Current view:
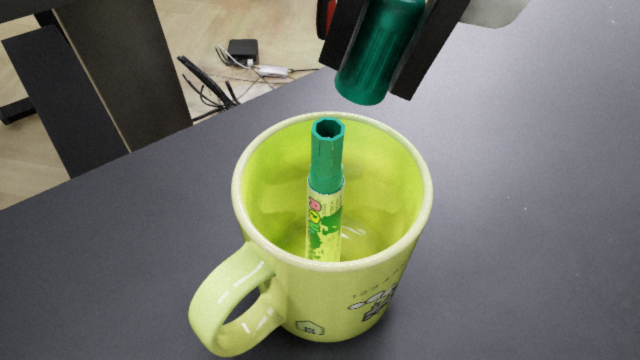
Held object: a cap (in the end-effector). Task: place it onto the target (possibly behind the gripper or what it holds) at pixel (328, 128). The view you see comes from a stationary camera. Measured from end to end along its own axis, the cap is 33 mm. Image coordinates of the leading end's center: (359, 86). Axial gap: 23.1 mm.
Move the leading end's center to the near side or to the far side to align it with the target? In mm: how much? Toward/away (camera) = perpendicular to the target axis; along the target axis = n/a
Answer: far side, 3.7 mm
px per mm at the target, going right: 2.7
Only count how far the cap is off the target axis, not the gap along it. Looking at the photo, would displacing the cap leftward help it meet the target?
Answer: Yes
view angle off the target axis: 46°
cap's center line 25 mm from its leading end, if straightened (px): (368, 12)
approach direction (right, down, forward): [-0.02, 0.62, 0.79]
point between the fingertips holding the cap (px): (369, 62)
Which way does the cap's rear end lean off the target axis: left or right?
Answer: right
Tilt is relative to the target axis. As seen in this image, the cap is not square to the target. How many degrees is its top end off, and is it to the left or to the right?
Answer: 14 degrees, to the right
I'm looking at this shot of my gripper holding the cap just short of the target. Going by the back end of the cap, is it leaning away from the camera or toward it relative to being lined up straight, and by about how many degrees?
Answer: Toward the camera, 2°
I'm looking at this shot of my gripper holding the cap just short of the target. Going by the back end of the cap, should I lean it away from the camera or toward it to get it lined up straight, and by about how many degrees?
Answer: Away from the camera, 2°
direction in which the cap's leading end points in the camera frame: [-0.25, 0.56, 0.79]
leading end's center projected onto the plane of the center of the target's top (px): (353, 137)
